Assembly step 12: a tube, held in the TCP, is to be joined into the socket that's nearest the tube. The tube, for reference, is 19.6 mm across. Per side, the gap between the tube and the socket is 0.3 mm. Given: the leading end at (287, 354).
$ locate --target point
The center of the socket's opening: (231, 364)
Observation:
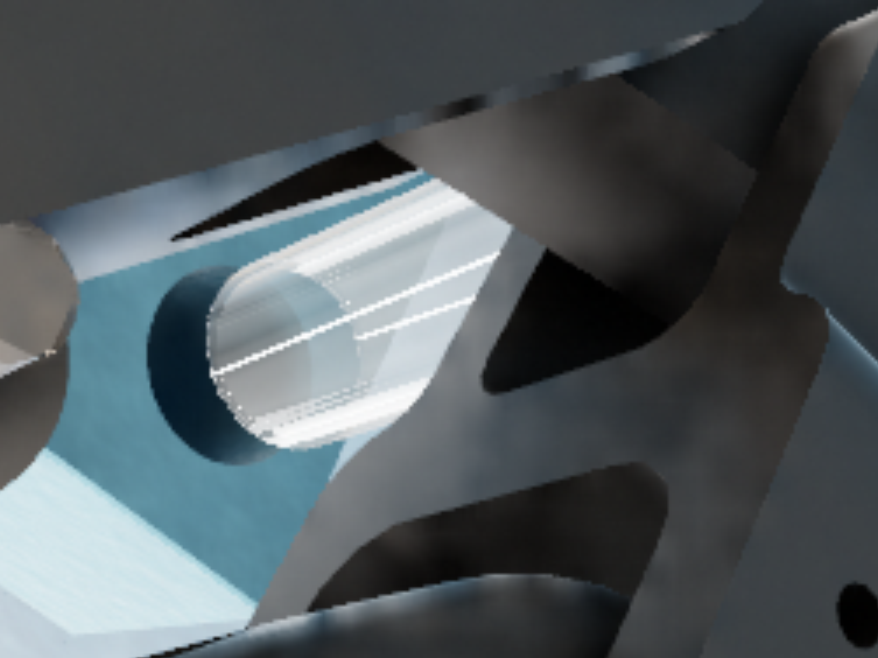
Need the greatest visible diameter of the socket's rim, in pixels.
203 px

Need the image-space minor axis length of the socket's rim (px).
162 px

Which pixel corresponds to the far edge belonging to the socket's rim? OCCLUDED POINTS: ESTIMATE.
(308, 345)

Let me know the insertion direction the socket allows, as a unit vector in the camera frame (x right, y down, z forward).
[-0.59, 0.16, 0.79]

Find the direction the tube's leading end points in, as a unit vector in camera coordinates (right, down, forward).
[-0.55, 0.22, 0.81]

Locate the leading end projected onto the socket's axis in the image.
(243, 361)

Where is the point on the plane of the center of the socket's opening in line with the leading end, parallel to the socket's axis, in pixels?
(275, 357)

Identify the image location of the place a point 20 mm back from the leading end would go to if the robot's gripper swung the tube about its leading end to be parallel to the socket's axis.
(414, 321)

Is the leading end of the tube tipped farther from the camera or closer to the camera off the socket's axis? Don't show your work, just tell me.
Farther

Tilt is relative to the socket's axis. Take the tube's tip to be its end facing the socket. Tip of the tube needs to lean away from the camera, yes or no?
No

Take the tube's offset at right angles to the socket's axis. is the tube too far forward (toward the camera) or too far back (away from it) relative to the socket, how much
too far back, 5.6 mm

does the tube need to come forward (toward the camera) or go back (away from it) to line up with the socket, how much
forward, 5.6 mm

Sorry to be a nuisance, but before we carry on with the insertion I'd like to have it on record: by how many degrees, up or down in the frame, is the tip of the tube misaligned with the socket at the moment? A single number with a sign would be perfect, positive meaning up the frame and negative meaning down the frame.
-4°

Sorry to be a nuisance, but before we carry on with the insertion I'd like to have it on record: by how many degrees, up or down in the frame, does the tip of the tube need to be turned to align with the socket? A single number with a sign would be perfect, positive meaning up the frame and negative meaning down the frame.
+4°

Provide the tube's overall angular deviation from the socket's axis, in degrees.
4°

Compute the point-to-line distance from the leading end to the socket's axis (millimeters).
5.6 mm
